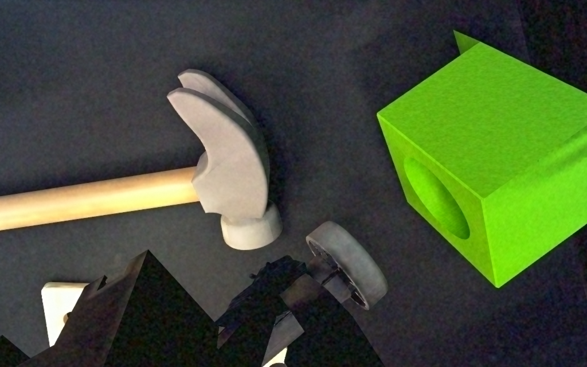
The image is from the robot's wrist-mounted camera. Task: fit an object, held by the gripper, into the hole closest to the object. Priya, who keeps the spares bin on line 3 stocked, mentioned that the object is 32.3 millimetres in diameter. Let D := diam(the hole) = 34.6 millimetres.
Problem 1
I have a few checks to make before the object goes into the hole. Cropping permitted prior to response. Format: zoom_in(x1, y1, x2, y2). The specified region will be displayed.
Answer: zoom_in(230, 50, 520, 340)
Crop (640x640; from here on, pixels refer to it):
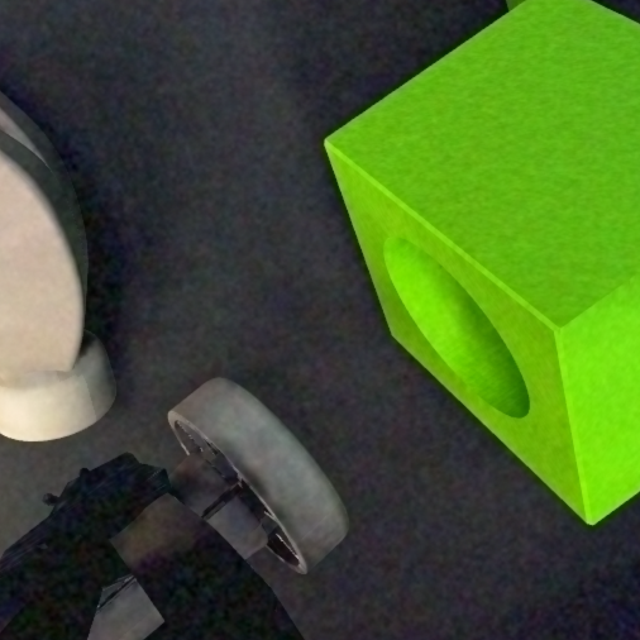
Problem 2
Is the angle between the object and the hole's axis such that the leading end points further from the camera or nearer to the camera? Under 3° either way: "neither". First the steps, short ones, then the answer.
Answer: If it were straight, the object would be seen about 85° from end-on
It's seen about 78° from end-on
Its rear end leans 85 - 78 = 7° nearer to the camera, so its leading end points further from the camera
So: Further
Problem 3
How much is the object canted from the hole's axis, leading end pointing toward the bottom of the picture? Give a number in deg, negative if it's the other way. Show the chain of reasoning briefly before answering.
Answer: Leading end at (282, 451)
30 mm back along its center line: (136, 578)
If it were straight, that would be at (125, 562)
The difference has a component of 18.9 px toward the bottom of the picture
At about 6.64 px/mm, that's 18.9 / 6.64 = 2.8 mm
Its rear end leans asin(2.8 / 30) = 5° that way, so its leading end points toward the top of the picture
So: -5
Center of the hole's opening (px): (452, 327)
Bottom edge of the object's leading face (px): (350, 530)
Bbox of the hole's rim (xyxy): [383, 237, 529, 417]
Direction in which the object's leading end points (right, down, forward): [0.76, -0.61, 0.20]
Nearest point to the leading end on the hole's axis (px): (281, 449)
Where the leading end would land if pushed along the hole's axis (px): (451, 331)
